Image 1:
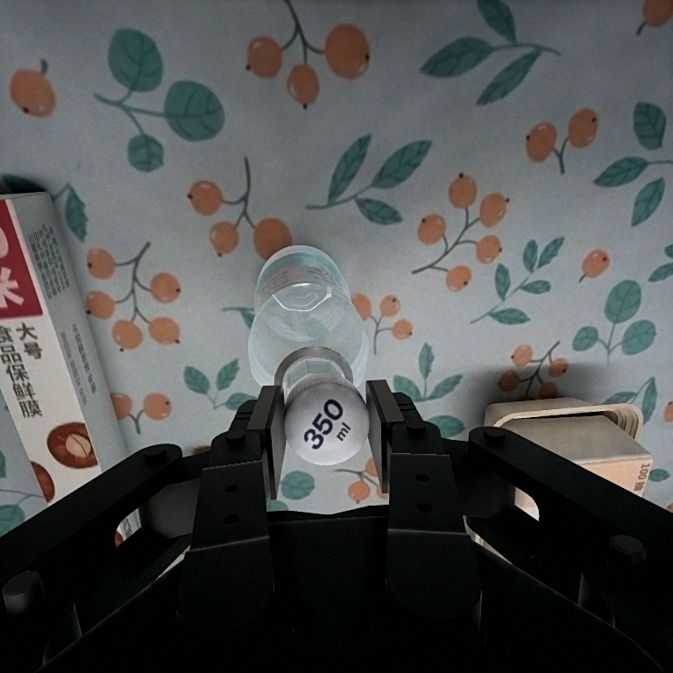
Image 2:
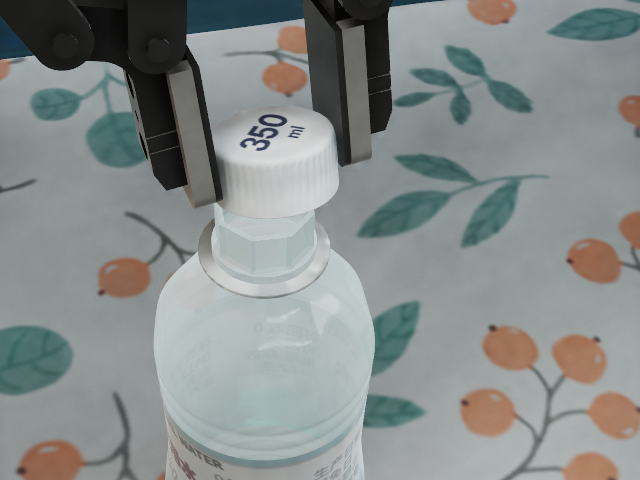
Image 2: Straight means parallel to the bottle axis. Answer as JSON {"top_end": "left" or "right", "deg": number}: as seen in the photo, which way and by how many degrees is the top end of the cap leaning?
{"top_end": "left", "deg": 5}
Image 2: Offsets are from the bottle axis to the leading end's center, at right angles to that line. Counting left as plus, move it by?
2.8 mm
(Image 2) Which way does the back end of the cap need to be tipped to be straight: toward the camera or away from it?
The back end needs to be tipped toward the camera.
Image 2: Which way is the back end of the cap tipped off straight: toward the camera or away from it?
The back end is tipped away from the camera.
